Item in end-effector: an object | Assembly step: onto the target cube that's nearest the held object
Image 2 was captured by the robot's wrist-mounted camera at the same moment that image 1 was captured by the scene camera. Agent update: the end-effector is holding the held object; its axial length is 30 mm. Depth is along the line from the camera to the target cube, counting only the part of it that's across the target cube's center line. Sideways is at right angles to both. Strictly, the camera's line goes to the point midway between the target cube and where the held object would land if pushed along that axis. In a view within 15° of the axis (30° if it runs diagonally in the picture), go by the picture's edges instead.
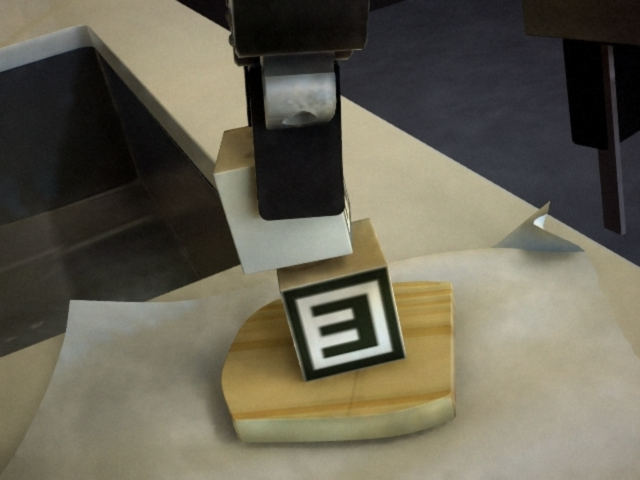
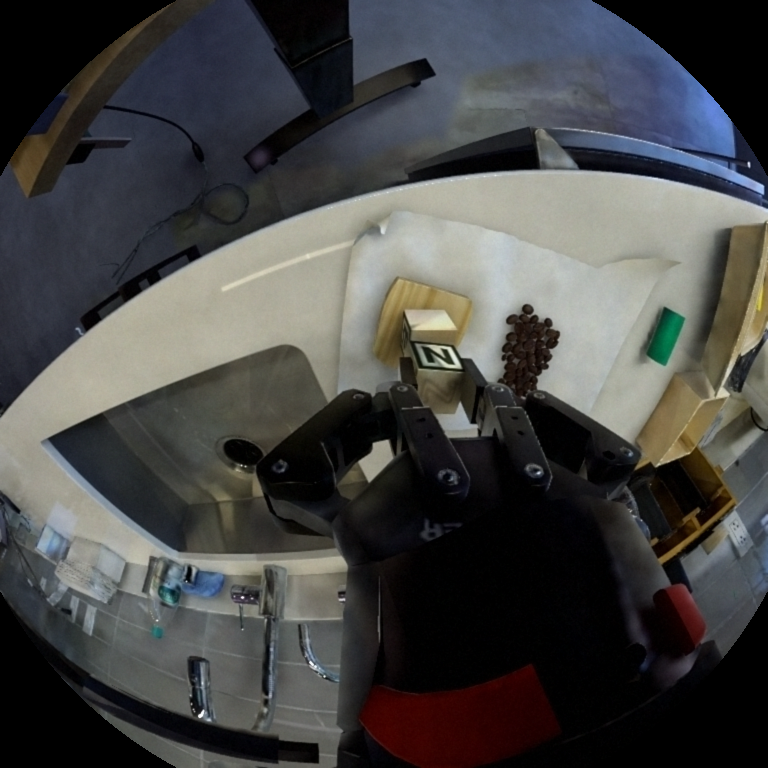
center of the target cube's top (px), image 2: (431, 350)
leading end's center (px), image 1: (299, 238)
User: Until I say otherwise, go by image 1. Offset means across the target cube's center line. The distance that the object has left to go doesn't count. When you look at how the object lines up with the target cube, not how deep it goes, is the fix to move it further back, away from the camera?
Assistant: No
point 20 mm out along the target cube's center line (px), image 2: (439, 368)
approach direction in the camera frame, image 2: [-0.09, -0.60, 0.80]
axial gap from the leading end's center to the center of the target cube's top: 4.0 mm
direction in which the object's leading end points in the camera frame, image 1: [0.22, 0.86, 0.46]
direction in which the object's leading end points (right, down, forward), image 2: [-0.09, -0.61, 0.79]
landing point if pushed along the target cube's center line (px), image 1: (302, 250)
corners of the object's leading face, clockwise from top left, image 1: (251, 224), (350, 204), (353, 254), (243, 276)
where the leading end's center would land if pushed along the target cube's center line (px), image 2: (424, 359)
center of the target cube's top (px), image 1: (326, 251)
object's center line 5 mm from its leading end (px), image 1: (295, 223)
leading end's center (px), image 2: (426, 362)
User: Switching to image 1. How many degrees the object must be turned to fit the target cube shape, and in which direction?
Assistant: 6° counterclockwise
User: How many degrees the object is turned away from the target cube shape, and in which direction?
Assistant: 6° clockwise
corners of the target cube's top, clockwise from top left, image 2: (410, 329), (458, 329), (450, 369), (406, 370)
